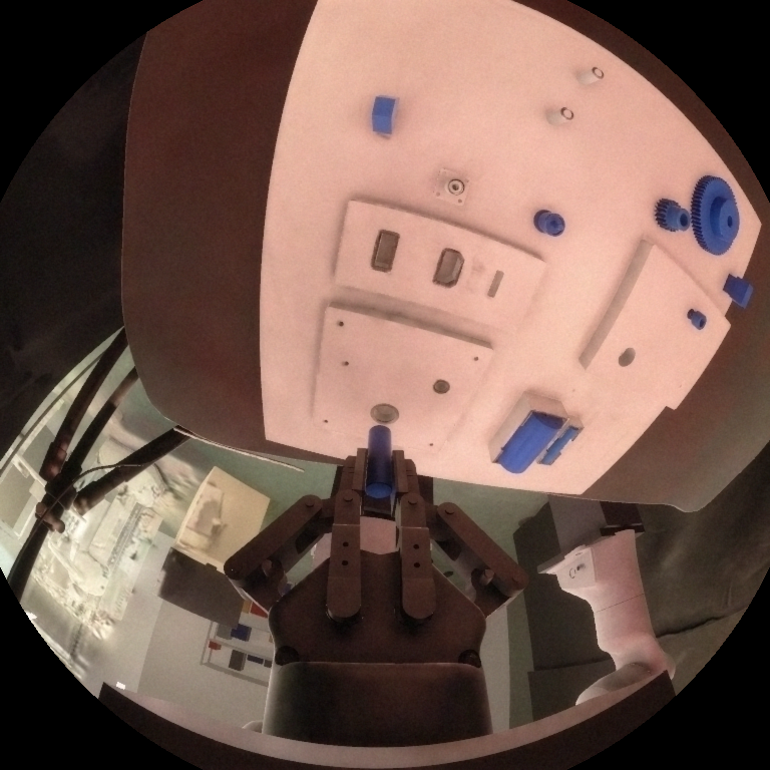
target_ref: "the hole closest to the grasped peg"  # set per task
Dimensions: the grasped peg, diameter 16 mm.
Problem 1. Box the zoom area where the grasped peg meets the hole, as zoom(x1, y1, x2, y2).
zoom(320, 370, 460, 510)
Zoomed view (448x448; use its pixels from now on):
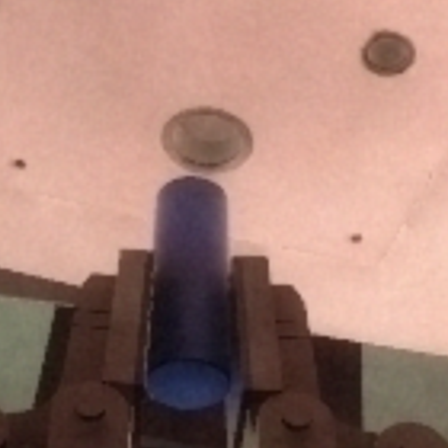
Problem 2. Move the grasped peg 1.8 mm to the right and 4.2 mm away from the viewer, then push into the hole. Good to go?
Not yet. Swing the grasped peg's tail end 4° to the left and 5° away from the viewer, pivoting on its leading end. Then make that move, and push it straight in.
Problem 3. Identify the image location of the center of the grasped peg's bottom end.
(191, 201)
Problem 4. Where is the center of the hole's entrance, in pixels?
(207, 141)
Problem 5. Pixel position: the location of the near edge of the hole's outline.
(210, 115)
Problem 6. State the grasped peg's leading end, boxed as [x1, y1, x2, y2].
[155, 174, 228, 227]
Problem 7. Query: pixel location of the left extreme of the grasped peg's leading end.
(155, 199)
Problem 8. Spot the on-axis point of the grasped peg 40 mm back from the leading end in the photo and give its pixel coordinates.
(188, 346)
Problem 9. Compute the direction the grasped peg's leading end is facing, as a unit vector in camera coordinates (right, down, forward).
[0.00, -0.55, 0.83]
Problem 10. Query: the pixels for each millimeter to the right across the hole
4.2
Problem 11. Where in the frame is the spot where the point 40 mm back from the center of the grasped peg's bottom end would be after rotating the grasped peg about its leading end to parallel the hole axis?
(172, 355)
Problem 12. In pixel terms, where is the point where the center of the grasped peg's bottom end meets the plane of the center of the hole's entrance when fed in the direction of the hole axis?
(201, 127)
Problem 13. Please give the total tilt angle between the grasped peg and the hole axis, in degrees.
6°
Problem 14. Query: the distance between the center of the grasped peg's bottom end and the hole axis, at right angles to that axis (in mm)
4.5 mm
